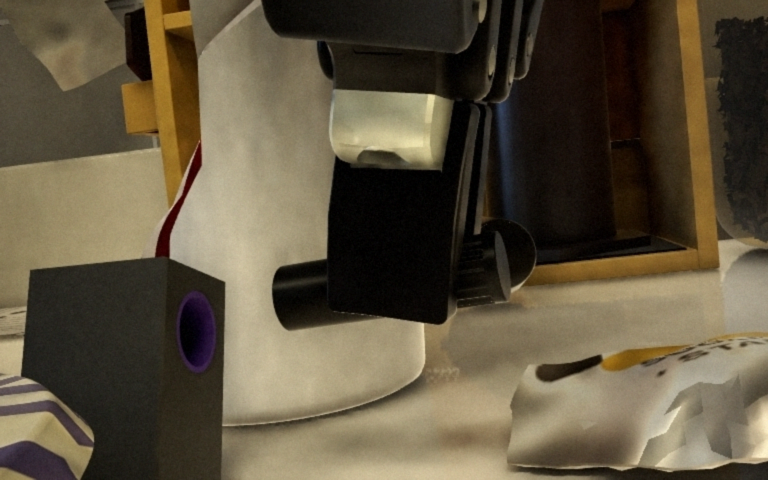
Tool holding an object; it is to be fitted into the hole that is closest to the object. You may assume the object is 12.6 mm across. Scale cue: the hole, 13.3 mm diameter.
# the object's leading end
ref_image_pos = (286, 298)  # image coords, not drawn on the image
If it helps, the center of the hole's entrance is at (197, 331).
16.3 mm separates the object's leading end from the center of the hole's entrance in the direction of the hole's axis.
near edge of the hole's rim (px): (179, 333)
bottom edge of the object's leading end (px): (290, 331)
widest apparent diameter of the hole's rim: 70 px
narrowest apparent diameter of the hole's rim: 34 px
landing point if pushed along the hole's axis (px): (209, 305)
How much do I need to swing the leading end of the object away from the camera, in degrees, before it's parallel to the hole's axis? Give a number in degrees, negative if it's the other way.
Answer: -4
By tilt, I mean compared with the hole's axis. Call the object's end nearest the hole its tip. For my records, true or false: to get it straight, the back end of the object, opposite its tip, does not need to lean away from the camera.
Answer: False
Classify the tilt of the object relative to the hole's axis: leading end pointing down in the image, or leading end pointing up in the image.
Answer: down
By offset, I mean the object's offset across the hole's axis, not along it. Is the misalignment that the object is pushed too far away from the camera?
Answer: Yes
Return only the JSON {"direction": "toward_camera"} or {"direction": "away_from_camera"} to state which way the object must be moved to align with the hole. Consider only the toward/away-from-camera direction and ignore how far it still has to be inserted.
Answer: {"direction": "toward_camera"}
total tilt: 5°
